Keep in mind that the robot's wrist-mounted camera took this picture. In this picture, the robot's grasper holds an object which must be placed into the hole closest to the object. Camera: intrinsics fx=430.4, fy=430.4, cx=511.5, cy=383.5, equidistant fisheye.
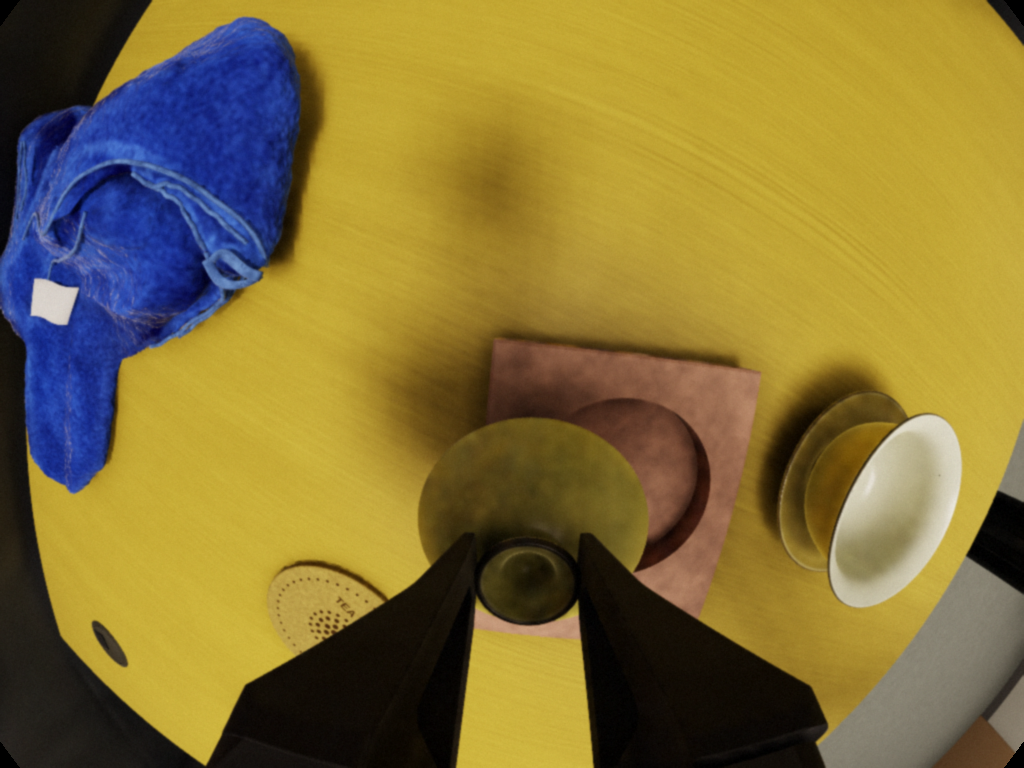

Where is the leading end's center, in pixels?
[532, 530]
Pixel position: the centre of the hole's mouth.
[619, 494]
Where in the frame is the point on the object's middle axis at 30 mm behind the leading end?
[527, 580]
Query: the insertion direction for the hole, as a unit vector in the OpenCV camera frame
[0.07, -0.14, 0.99]
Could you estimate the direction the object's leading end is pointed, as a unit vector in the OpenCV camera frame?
[0.08, -0.13, 0.99]
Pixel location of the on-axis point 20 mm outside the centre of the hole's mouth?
[628, 514]
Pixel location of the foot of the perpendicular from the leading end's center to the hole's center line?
[636, 533]
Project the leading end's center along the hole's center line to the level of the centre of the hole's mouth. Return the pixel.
[534, 490]
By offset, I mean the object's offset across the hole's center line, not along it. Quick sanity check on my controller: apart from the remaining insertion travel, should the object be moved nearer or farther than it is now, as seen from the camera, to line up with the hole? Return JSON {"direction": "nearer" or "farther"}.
{"direction": "farther"}
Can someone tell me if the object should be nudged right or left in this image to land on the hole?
It should be nudged right.
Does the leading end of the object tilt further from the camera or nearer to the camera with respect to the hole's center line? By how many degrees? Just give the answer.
0 deg
